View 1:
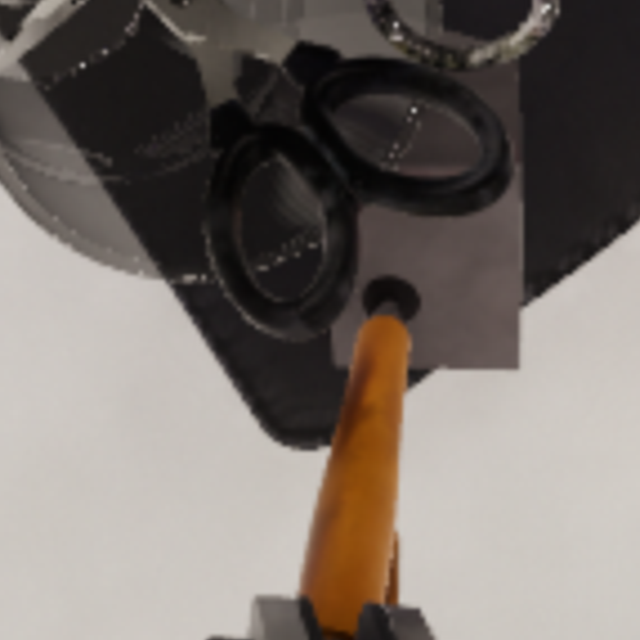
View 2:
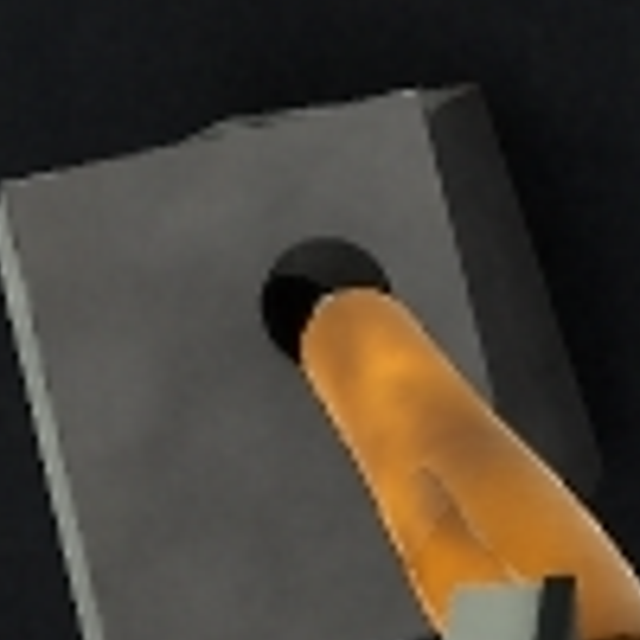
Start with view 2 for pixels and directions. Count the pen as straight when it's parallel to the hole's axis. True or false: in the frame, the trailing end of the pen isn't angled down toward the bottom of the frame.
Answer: False
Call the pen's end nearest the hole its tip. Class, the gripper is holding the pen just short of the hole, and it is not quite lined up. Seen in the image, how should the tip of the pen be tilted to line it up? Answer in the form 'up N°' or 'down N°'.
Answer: down 15.2°
